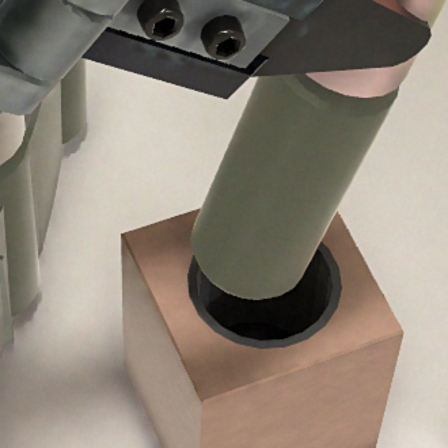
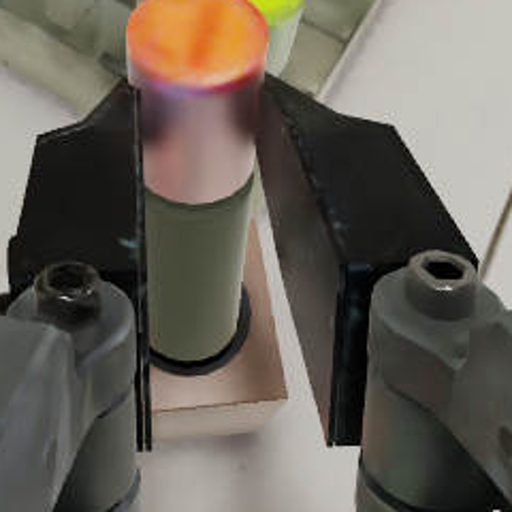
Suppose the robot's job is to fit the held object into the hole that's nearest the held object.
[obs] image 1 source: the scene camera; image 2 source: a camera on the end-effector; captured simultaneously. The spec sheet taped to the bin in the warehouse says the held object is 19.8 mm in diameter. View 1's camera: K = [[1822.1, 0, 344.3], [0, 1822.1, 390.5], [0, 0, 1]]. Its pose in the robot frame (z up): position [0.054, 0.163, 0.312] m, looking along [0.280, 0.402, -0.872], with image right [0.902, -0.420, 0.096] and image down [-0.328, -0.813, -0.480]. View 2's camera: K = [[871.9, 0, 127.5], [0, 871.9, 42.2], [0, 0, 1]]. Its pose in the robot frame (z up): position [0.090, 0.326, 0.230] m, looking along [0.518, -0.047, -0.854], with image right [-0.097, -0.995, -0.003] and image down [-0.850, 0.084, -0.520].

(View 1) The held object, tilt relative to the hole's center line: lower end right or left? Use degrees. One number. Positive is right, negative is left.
-14
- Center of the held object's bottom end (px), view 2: (186, 318)
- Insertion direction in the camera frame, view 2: [0.00, 0.52, 0.85]
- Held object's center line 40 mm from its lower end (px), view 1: (322, 96)
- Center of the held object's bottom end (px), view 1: (244, 257)
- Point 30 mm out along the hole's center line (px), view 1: (275, 180)
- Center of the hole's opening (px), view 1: (264, 281)

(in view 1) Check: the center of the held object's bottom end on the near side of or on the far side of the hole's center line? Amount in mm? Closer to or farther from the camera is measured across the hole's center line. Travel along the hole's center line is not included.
Near side, 1 mm

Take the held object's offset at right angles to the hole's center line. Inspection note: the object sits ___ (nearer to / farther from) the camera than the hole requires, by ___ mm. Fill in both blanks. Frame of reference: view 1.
Nearer to, 1 mm
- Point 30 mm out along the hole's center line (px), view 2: (196, 265)

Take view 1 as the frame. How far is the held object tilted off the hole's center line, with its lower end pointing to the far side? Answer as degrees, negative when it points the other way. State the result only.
-7

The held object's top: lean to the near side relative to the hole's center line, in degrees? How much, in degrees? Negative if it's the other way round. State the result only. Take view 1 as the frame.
-7
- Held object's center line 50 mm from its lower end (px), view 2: (192, 156)
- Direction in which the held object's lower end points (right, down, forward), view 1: [-0.33, 0.55, 0.77]
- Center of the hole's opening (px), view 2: (187, 309)
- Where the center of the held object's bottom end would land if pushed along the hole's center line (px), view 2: (184, 328)
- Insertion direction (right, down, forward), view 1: [-0.10, 0.48, 0.87]
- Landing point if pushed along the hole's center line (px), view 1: (242, 283)
